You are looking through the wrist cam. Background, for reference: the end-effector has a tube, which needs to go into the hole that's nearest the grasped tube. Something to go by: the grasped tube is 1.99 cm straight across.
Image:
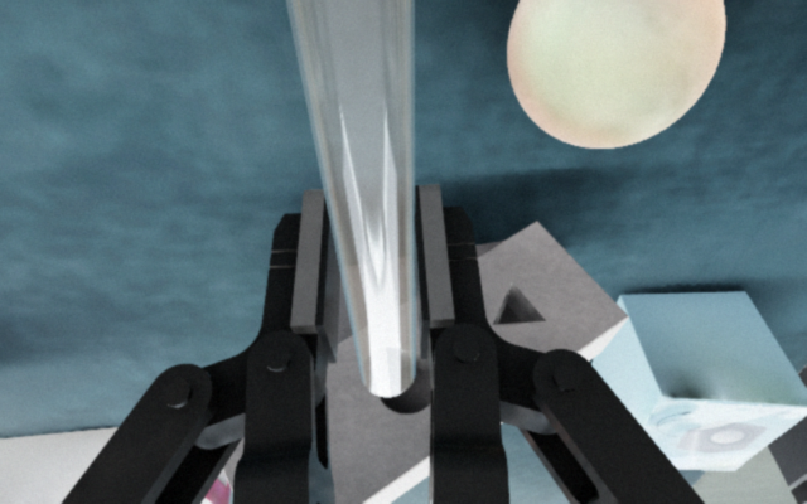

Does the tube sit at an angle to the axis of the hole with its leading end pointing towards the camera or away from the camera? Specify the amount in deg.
Towards, 7°

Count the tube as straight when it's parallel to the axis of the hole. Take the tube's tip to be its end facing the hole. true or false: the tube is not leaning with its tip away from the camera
true

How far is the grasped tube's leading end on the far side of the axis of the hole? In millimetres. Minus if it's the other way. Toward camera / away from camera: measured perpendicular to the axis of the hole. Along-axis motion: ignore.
3.0

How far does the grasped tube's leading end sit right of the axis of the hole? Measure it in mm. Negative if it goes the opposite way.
-5.8

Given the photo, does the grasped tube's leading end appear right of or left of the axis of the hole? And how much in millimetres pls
Left, 5.8 mm
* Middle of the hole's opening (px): (407, 380)
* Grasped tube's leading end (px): (388, 371)
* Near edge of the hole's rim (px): (415, 412)
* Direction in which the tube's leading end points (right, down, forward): [0.02, 0.61, 0.79]
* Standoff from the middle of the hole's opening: 7.8 mm
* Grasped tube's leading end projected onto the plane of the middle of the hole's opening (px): (390, 377)
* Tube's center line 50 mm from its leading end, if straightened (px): (372, 317)
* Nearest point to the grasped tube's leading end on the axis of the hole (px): (405, 374)
